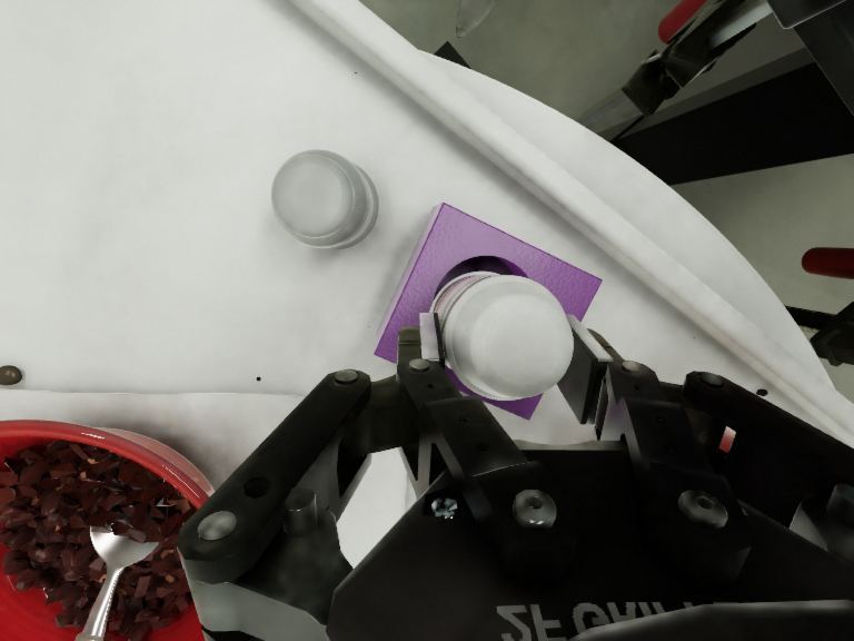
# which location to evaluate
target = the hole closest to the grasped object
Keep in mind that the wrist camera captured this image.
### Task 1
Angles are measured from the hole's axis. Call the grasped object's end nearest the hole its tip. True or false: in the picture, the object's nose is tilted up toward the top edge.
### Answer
False
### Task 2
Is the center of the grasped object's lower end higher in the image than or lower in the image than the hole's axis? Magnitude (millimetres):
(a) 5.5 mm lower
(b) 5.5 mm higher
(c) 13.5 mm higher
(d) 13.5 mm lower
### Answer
a
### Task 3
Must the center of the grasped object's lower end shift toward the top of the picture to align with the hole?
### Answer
Yes
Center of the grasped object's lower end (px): (480,324)
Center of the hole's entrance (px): (485,308)
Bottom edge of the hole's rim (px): (483,359)
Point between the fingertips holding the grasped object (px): (491,338)
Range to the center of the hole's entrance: 20.4 cm
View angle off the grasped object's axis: 11°
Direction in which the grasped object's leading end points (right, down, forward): [-0.05, -0.08, 1.00]
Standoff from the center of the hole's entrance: 6.6 mm
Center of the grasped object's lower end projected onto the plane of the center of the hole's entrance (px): (477,321)
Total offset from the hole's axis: 6.3 mm
